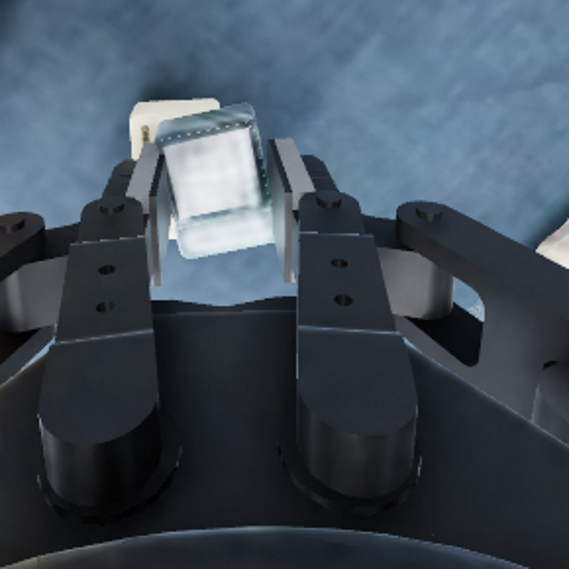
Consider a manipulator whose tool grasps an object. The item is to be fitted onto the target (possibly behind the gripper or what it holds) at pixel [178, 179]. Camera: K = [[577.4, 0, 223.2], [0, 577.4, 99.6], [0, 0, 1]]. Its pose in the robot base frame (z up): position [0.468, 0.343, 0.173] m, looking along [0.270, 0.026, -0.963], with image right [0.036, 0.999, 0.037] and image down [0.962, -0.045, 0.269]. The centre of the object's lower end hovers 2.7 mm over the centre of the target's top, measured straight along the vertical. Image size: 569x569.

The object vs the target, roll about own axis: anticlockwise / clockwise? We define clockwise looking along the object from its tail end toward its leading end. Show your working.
Across its leading end, its midline runs from (171, 177) to (264, 158)
Matched to the target, that would run from (170, 170) to (264, 166)
So it's rolled about 10° anticlockwise
Answer: anticlockwise
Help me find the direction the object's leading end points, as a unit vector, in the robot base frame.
[0.00, 0.02, -1.00]
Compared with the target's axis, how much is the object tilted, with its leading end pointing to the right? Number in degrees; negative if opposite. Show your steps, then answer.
Leading end at (217, 168)
10 mm back along its center line: (218, 182)
If it were straight, that would be at (218, 182)
The difference has a component of 0.6 px to the left
At about 3.71 px/mm, that's 0.6 / 3.71 = 0.2 mm
Its tail end leans asin(0.2 / 10) = 1° that way, so its leading end points to the right
Answer: +1
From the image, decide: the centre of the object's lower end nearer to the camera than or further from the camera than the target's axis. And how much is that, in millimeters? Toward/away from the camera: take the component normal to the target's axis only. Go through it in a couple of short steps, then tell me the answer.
Leading end at (217, 168), target at (178, 179)
Gap along the axis ≈ 2.7 mm
Pushed straight on, it lands at (217, 164)
Its miss has a component of 15.4 px nearer to the camera
Scale that way ≈ 3.2 px/mm
Offset = 15.4 / 3.2 = 4.8 mm
Answer: nearer, 4.8 mm
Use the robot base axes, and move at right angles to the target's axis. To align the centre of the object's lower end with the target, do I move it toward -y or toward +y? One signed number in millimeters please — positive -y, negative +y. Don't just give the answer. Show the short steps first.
Move to the right ≈ -11.3 mm, along [0.06, 1.00, 0.00]
Move further from the camera ≈ 4.8 mm, along [1.00, -0.06, 0.00]
y: -11.3 × 1.0 + 4.8 × -0.06 = -11.6 mm
Answer: +11.6
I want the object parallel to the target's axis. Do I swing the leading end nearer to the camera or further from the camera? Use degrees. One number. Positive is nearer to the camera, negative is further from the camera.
0
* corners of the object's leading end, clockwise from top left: (156, 120), (251, 100), (275, 213), (185, 231)
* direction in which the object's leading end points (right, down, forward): [-0.02, -0.27, 0.96]
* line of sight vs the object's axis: 23°
